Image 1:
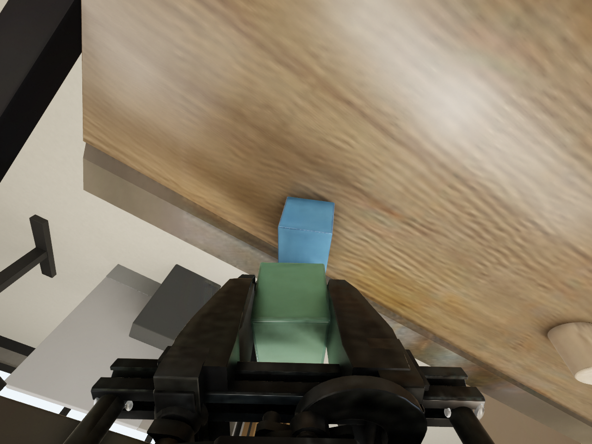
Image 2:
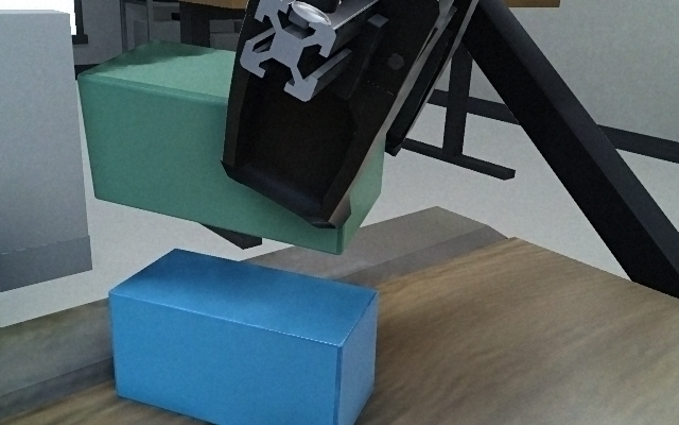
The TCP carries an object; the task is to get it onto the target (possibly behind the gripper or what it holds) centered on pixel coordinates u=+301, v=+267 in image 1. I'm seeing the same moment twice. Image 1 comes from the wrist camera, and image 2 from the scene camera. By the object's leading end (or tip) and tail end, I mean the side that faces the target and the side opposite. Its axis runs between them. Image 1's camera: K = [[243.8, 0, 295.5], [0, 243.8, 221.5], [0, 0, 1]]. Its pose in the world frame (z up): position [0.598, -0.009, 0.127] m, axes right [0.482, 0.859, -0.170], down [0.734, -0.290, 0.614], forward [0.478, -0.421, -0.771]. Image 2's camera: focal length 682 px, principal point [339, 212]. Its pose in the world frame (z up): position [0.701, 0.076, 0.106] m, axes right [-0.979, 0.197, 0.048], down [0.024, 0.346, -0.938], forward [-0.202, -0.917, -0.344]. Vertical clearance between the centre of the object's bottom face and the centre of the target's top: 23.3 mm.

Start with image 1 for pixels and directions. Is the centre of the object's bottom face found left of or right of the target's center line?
left
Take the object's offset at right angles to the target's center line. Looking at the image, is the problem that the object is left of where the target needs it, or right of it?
It's left of it.
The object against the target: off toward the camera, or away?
away
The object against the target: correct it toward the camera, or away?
toward the camera
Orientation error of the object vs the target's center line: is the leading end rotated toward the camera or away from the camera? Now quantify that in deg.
4° away
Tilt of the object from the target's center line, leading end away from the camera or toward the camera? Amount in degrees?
4° away
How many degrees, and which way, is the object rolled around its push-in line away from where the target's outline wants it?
2° counterclockwise.
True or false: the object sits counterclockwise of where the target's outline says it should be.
True.
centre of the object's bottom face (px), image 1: [291, 302]
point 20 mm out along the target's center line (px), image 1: [296, 295]
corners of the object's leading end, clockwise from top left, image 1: [259, 261], [324, 262], [316, 334], [266, 333]
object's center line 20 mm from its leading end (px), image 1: [291, 339]
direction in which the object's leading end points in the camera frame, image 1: [0.01, -0.58, 0.81]
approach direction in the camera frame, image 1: [0.17, -0.61, 0.77]
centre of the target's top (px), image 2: [246, 290]
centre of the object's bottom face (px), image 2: [241, 196]
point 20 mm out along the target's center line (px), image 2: [246, 213]
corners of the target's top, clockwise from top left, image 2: [104, 291], [175, 246], [382, 289], [340, 347]
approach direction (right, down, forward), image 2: [-0.05, 0.94, 0.34]
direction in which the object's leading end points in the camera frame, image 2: [-0.05, 0.86, 0.50]
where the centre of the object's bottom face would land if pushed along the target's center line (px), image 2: [241, 285]
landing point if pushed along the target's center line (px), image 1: [298, 269]
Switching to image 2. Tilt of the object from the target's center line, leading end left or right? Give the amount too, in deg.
1° right
